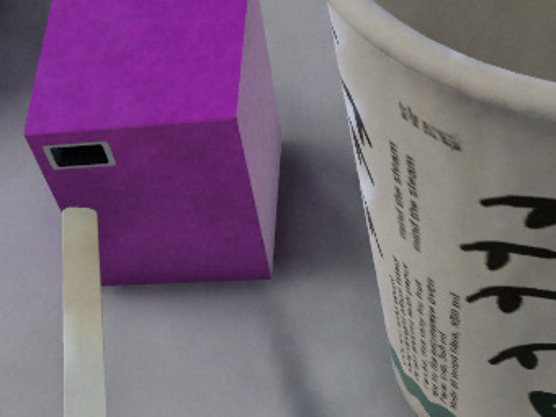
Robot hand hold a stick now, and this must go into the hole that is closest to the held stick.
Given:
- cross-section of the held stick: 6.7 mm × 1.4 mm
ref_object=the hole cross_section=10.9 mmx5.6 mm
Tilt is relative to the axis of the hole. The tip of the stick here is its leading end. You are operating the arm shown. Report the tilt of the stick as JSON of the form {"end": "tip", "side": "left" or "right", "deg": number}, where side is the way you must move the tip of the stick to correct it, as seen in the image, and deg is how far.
{"end": "tip", "side": "right", "deg": 7}
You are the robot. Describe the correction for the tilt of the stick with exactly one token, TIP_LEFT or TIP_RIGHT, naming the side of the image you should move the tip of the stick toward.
TIP_RIGHT
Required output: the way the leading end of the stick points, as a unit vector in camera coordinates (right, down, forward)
[-0.08, -0.75, 0.66]
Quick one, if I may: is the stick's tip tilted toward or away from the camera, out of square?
Away
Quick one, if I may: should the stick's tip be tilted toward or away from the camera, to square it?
Toward
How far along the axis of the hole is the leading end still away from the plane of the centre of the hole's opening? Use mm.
12.3 mm
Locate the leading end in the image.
(79, 209)
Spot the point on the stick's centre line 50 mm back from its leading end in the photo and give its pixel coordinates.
(85, 398)
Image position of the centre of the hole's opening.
(79, 155)
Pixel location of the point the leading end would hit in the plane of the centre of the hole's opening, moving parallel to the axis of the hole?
(88, 160)
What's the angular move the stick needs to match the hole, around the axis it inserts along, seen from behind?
17 degrees counterclockwise
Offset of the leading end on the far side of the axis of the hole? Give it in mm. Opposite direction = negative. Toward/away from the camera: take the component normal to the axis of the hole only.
0.7
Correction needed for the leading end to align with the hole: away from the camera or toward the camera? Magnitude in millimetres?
Toward, 0.7 mm
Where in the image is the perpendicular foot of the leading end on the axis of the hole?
(70, 205)
